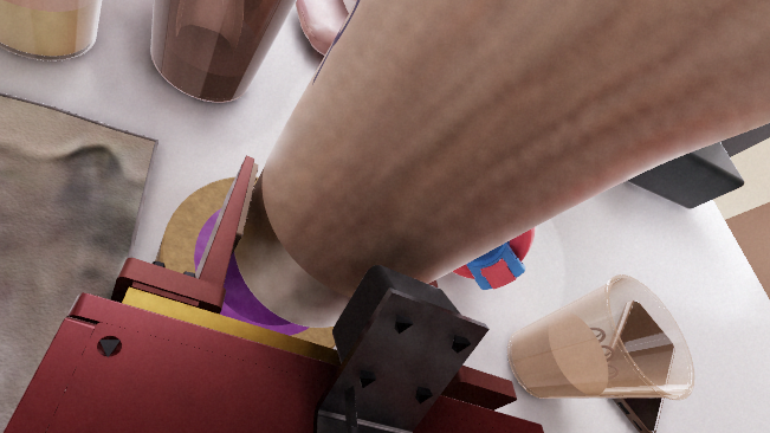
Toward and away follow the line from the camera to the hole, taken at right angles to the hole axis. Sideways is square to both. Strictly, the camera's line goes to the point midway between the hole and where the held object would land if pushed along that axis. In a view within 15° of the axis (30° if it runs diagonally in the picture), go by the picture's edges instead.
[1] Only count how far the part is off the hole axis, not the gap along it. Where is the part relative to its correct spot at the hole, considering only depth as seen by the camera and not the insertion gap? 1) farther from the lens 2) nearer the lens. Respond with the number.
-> 2
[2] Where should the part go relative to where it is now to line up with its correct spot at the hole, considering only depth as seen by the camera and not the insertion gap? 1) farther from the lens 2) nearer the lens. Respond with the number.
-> 1
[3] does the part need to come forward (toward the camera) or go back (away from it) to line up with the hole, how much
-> back, 17 mm
